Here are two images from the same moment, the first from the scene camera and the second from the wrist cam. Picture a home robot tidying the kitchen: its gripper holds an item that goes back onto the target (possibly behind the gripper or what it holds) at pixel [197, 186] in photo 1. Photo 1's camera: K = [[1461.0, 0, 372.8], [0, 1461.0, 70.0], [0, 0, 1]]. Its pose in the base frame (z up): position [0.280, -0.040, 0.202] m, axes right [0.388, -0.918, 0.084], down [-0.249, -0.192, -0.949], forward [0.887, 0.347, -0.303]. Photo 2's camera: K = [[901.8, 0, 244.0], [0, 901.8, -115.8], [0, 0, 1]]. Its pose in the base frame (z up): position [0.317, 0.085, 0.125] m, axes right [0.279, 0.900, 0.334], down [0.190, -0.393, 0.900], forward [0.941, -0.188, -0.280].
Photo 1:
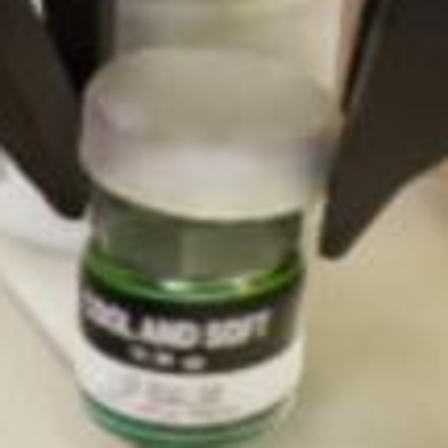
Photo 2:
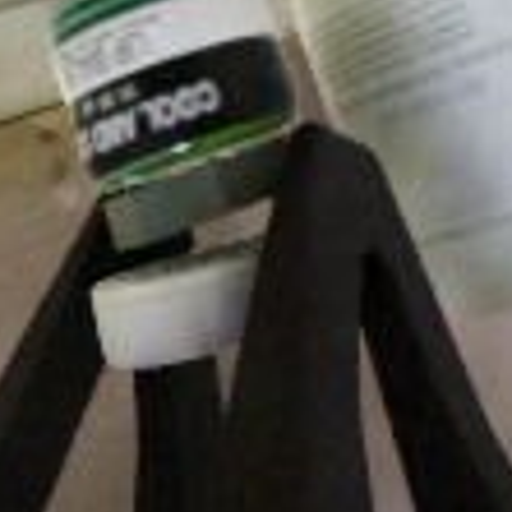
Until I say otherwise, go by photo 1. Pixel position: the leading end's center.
[209, 160]
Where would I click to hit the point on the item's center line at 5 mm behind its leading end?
[213, 124]
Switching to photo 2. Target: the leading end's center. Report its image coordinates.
[217, 251]
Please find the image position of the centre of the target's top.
[219, 212]
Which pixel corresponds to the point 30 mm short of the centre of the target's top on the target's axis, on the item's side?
[301, 464]
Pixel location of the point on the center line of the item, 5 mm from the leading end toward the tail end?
[226, 292]
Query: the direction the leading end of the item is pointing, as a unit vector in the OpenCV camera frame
[-0.25, -0.92, 0.31]
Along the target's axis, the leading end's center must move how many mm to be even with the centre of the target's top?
4 mm
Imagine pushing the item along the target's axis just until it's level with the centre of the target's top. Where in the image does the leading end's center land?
[206, 218]
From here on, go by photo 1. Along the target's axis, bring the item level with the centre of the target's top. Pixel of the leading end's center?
[207, 191]
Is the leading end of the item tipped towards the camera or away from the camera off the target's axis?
Away
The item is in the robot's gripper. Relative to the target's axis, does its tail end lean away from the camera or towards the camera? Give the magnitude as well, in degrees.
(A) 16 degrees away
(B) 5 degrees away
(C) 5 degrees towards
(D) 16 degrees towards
C
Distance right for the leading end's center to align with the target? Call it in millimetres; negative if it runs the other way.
-1
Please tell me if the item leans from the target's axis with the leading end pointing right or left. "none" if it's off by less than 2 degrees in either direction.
Left
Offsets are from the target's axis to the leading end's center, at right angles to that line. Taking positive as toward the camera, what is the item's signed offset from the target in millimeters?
+1 mm
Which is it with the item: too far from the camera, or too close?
Too close to the camera, 1 mm.
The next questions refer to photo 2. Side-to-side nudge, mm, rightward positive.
2 mm
